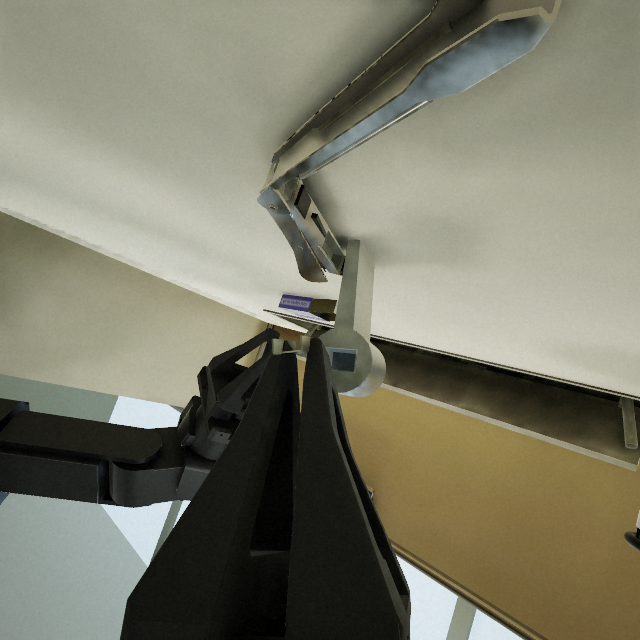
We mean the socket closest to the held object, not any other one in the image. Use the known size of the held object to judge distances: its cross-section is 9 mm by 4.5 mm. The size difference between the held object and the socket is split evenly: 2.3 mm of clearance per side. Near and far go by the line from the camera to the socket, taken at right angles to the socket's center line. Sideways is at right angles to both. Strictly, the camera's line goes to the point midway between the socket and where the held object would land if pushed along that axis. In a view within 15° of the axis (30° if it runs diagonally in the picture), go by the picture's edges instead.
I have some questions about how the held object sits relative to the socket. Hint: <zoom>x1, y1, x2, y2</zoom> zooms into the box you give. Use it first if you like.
<zoom>250, 270, 370, 390</zoom>
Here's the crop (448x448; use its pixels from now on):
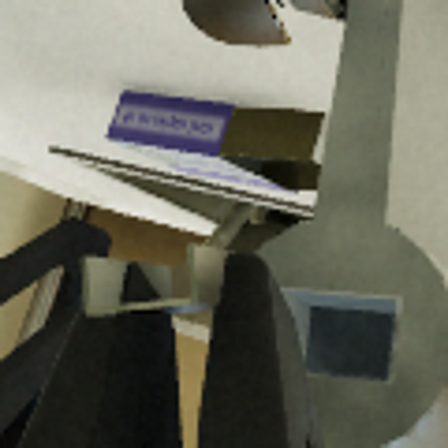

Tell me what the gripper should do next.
Swing the held object's tail end 5° toward the top of the picture and 10° further from the camera, pivoting on its leading end. Twist it 11° clockwise, as seen from its tail end. Then slide it straight in.

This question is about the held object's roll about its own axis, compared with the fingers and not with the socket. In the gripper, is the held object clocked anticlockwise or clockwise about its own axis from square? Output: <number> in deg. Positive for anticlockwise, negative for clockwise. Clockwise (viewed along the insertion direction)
+1
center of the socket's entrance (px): (334, 335)
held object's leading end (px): (213, 285)
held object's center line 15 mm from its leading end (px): (172, 282)
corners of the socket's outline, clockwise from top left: (282, 290), (397, 300), (388, 381), (272, 369)
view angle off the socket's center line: 17°
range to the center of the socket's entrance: 17.5 cm
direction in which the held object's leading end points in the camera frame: [0.20, 0.08, 0.98]
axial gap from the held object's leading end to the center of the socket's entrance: 36 mm
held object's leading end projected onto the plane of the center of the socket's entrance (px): (319, 335)
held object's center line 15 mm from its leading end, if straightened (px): (152, 256)
